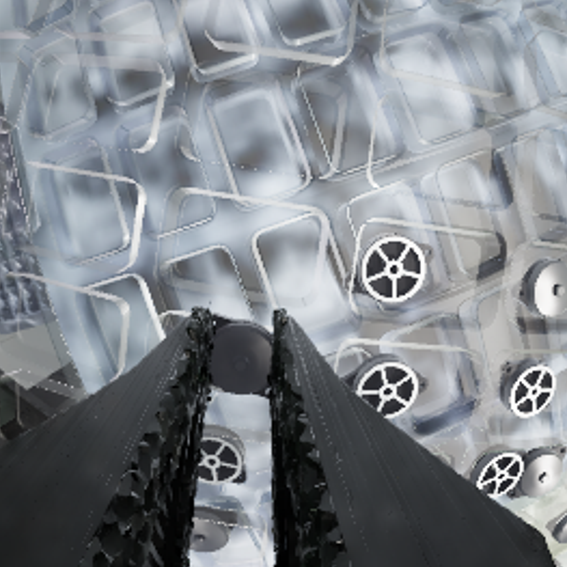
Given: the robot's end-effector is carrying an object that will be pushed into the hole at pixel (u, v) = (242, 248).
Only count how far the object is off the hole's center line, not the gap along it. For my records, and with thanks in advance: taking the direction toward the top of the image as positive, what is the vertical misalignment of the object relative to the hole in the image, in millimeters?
-27.3 mm
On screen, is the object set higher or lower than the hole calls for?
lower
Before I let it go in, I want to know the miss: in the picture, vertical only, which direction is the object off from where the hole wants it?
Down
